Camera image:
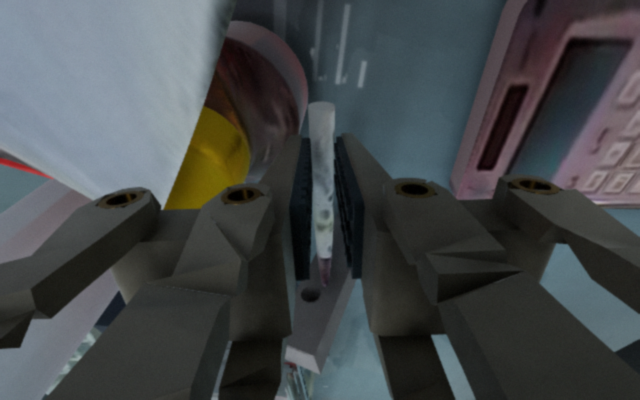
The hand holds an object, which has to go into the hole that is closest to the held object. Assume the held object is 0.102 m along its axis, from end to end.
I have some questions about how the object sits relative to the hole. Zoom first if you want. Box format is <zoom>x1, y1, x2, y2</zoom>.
<zoom>280, 230, 380, 330</zoom>
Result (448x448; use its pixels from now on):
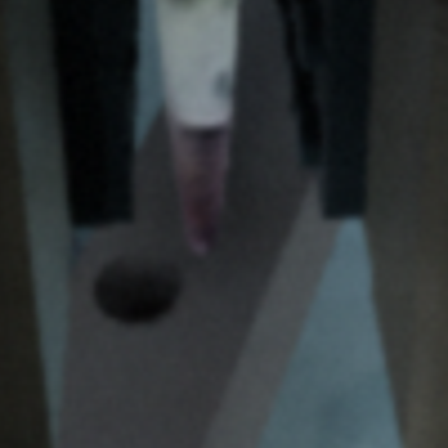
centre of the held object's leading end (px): [201, 241]
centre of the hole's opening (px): [137, 286]
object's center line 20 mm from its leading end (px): [199, 141]
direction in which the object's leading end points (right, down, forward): [0.02, 0.78, 0.63]
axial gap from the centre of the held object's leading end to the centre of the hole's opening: 0.35 cm
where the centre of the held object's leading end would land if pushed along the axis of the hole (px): [205, 258]
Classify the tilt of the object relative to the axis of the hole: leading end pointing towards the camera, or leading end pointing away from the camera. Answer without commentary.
away
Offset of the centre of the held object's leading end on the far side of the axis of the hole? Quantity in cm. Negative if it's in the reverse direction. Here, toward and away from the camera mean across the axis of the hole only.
+0.13
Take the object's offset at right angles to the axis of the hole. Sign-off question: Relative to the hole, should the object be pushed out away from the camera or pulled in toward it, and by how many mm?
In toward the camera, 1.3 mm
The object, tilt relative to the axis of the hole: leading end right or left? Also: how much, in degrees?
6° left
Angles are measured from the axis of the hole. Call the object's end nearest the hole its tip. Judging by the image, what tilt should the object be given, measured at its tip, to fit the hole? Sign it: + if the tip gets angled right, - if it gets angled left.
6°
